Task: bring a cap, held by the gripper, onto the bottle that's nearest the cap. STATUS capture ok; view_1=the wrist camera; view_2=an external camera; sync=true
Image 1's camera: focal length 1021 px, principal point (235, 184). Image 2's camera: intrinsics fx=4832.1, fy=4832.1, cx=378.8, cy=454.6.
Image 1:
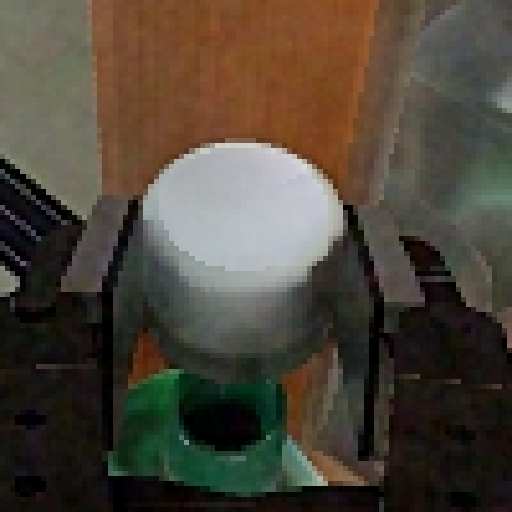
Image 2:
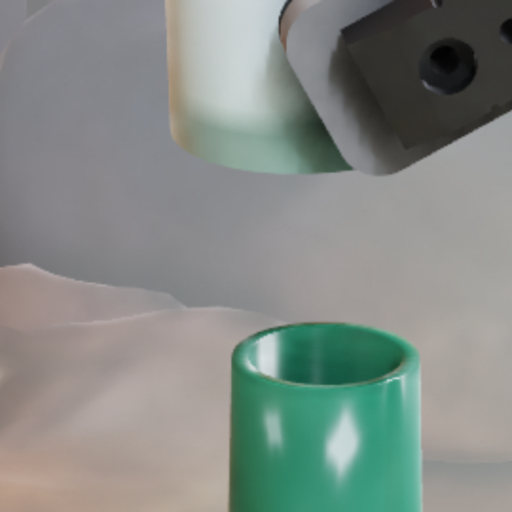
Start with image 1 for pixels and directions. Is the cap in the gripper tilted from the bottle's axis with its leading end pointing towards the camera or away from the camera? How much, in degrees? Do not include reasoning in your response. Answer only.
Towards, 1.6°

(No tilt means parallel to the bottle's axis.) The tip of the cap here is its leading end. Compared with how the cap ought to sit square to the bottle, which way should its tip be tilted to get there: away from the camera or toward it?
Away from the camera

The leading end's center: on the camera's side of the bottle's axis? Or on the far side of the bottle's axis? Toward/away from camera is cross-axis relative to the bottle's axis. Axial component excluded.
Far side

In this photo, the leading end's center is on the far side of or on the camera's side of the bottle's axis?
Far side

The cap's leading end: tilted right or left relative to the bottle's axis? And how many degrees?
Right, 1.1°
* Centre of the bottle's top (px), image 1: (228, 405)
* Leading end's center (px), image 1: (238, 303)
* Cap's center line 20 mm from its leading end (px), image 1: (242, 222)
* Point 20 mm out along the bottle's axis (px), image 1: (233, 344)
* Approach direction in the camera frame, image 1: [-0.05, 0.67, 0.74]
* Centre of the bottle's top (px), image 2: (325, 356)
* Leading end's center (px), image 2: (305, 125)
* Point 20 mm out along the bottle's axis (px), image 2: (326, 194)
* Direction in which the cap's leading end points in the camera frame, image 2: [0.02, 0.91, 0.41]
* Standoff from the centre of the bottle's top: 28.4 mm
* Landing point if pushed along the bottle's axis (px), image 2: (305, 356)
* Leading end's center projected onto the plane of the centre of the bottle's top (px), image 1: (230, 394)
